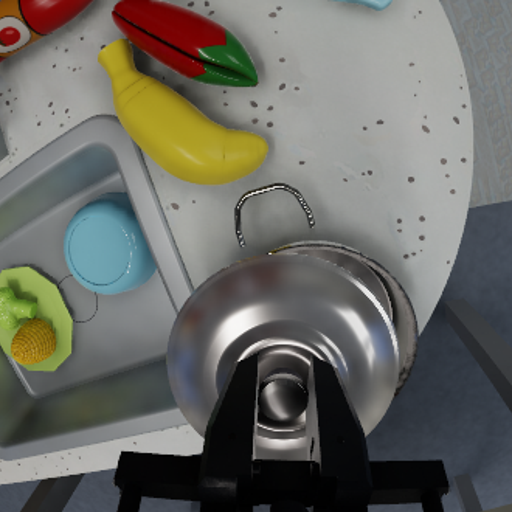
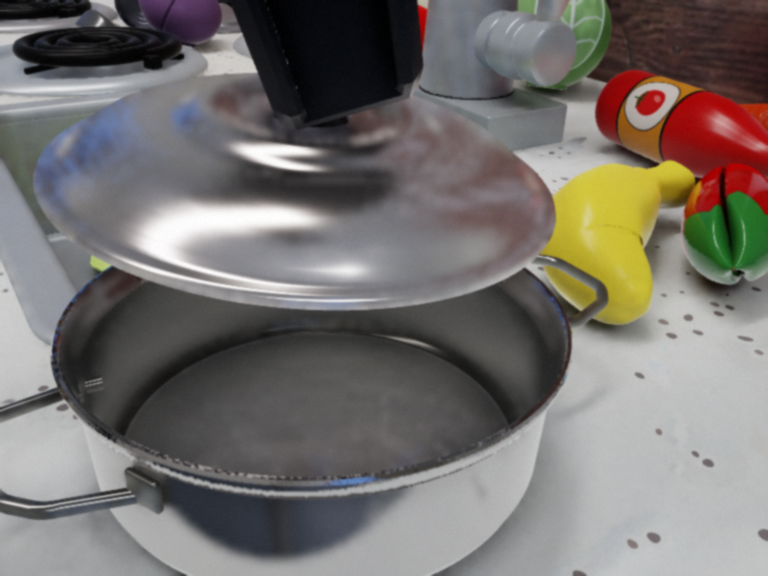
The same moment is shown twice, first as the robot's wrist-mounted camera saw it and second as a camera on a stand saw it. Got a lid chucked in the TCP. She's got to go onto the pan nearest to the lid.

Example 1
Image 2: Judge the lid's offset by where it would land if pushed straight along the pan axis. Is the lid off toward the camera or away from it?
away
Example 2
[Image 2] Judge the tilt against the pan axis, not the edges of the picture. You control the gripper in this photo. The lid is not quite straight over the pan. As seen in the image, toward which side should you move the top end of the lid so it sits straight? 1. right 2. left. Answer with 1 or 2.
2
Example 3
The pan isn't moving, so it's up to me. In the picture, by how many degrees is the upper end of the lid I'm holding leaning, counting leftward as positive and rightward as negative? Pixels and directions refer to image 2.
-5°
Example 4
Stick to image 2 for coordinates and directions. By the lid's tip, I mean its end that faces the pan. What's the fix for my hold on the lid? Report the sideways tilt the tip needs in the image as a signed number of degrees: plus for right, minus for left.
5°
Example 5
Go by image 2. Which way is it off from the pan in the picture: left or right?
Left
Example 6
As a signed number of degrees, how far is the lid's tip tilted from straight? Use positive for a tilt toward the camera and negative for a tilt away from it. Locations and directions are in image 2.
-3°
